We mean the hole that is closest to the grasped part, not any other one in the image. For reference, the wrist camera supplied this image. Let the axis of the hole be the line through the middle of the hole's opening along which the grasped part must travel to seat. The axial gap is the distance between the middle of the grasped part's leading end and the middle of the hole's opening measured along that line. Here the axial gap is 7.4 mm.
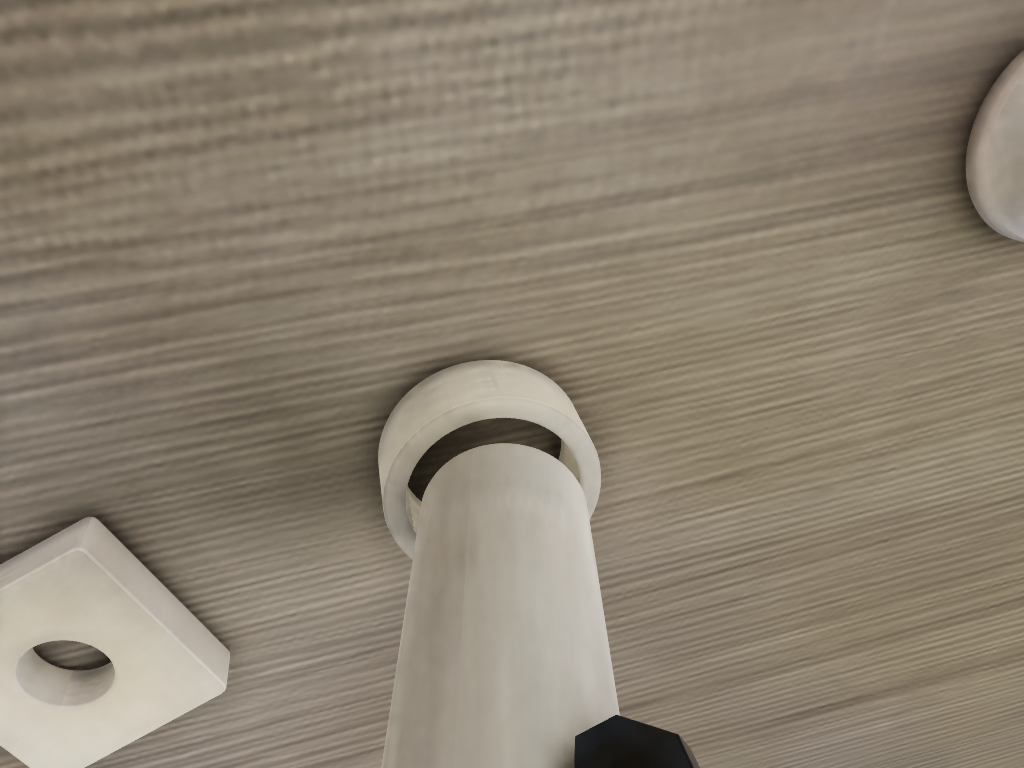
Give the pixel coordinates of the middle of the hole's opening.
[494, 495]
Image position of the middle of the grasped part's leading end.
[504, 512]
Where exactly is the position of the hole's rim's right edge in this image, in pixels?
[579, 469]
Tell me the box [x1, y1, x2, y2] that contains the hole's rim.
[405, 418, 580, 565]
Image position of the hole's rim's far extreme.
[514, 561]
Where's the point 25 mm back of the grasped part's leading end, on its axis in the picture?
[504, 607]
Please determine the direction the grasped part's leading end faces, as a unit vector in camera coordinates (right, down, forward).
[-0.01, -0.44, 0.90]
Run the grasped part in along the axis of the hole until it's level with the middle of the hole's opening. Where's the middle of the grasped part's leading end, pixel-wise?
[496, 488]
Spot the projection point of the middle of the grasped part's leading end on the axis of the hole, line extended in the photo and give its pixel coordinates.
[501, 519]
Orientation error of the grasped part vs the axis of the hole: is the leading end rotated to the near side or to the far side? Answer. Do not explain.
far side
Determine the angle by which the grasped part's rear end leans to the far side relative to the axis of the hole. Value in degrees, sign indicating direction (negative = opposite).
-5
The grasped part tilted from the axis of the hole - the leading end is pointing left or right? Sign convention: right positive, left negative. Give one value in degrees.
10
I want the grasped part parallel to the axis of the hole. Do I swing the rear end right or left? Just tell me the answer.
right
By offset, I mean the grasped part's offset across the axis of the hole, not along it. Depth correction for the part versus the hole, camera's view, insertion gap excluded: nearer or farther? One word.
farther
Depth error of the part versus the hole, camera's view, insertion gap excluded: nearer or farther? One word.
nearer
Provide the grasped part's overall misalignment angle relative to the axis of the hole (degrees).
11
